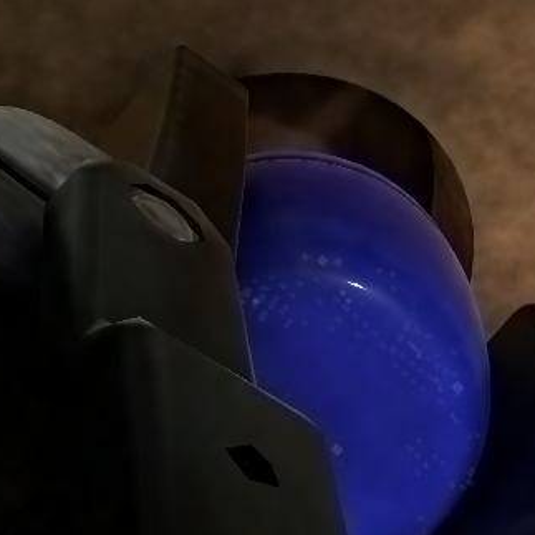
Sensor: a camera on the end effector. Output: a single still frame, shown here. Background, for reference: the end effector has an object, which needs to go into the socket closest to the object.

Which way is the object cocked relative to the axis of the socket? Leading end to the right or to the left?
Right

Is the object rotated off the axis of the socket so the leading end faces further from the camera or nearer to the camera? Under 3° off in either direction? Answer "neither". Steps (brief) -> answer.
Leading end at (288, 307)
10 mm back along its center line: (288, 357)
If it were straight, that would be at (310, 366)
The difference has a component of 14.9 px nearer to the camera
At about 11.06 px/mm, that's 14.9 / 11.06 = 1.3 mm
Its rear end leans asin(1.3 / 10) = 7° that way, so its leading end points further from the camera
So: Further

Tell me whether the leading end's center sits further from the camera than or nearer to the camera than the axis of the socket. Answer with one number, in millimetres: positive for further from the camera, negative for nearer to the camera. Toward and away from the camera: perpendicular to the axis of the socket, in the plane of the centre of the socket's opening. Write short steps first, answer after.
Leading end at (288, 307), socket at (272, 268)
Gap along the axis ≈ 7.4 mm
Pushed straight in, it lands at (273, 268)
Its miss has a component of 0.6 px nearer to the camera
Scale that way ≈ 10.18 px/mm
Offset = 0.6 / 10.18 = 0.1 mm
So: -0.1
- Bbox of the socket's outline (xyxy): [64, 73, 473, 450]
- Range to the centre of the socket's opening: 17.6 cm
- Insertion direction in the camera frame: [-0.17, -0.28, 0.94]
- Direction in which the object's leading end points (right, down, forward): [0.01, -0.21, 0.98]
